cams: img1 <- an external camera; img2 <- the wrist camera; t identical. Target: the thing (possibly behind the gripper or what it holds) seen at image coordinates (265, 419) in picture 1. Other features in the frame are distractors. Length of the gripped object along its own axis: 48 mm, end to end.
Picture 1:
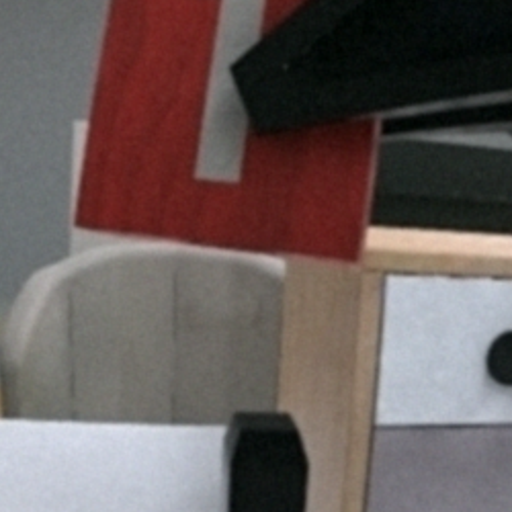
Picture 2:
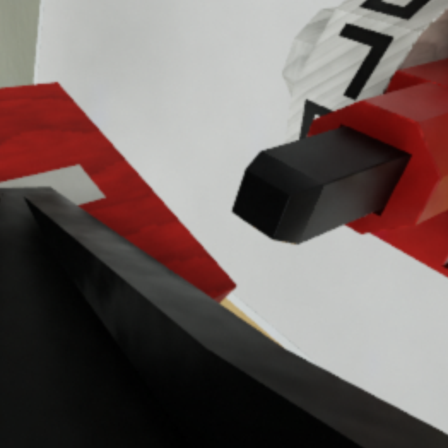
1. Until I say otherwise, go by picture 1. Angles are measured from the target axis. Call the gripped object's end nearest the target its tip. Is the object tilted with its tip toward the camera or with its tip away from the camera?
It's tilted 7° with its tip toward the camera.
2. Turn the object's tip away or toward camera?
away
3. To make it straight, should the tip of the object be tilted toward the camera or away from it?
The tip should be tilted 7° away from the camera.
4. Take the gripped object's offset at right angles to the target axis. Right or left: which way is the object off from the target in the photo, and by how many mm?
Left, 7 mm
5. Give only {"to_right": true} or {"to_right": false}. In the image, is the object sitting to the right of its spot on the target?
{"to_right": false}
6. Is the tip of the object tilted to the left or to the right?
The tip is tilted to the left.
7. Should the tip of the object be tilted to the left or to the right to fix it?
The tip should be tilted to the right.
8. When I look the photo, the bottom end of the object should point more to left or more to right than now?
right
